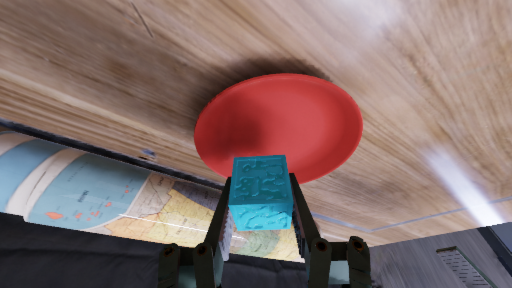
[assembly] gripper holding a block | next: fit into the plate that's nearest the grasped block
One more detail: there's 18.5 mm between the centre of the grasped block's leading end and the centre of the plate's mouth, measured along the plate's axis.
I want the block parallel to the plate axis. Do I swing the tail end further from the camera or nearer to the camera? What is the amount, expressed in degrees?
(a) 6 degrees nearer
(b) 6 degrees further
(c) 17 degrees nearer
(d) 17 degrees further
b

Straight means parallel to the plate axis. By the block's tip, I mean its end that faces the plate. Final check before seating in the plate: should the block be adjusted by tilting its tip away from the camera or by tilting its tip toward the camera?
It should be adjusted by tilting its tip 6° toward the camera.

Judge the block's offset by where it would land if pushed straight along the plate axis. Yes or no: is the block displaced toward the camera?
No

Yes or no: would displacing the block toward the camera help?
Yes

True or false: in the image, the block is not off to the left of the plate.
False

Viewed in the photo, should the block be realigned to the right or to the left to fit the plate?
Right
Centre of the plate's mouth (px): x=276, y=150
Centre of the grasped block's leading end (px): x=260, y=171
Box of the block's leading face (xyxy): [233, 154, 285, 186]
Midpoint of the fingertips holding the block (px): x=261, y=184
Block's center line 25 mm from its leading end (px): x=261, y=192
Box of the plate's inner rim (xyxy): [196, 78, 360, 186]
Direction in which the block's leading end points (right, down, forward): [0.00, -0.68, 0.73]
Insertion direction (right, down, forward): [0.00, -0.75, 0.66]
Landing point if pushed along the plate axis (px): x=260, y=157
